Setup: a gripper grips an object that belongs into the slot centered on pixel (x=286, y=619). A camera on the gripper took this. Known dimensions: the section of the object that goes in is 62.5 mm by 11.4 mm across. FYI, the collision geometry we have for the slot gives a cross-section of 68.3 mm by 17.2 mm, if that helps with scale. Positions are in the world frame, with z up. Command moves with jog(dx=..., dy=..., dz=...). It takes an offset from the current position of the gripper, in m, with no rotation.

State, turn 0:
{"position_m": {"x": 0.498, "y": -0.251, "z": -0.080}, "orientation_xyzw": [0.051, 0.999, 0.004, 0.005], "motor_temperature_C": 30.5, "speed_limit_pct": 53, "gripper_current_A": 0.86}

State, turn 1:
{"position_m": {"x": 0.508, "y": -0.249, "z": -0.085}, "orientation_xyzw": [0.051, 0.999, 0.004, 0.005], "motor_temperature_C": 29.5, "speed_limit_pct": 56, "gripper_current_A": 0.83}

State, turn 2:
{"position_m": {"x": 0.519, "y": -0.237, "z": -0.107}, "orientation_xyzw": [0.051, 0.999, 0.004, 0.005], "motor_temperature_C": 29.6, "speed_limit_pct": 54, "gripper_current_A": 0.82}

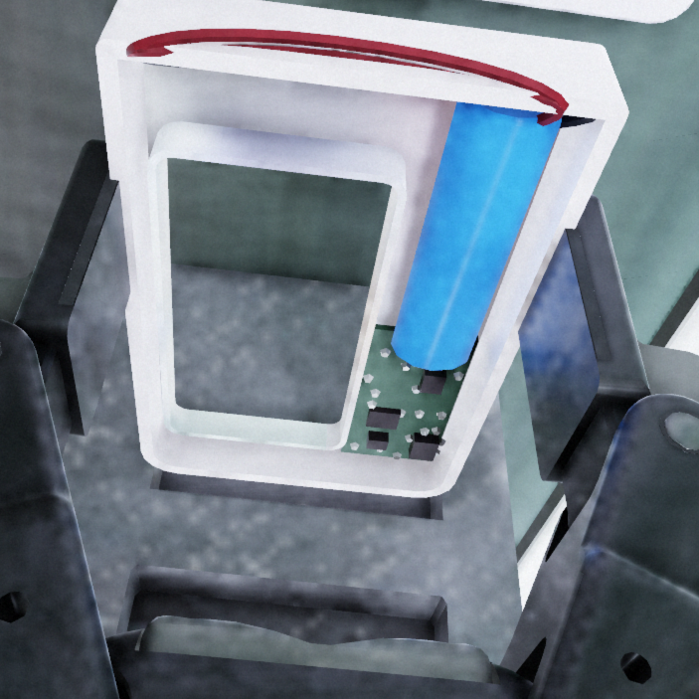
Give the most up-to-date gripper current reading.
0.82 A
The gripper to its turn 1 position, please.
jog(dx=-0.011, dy=-0.012, dz=0.022)
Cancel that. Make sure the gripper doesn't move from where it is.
jog(dx=0.000, dy=0.000, dz=0.000)
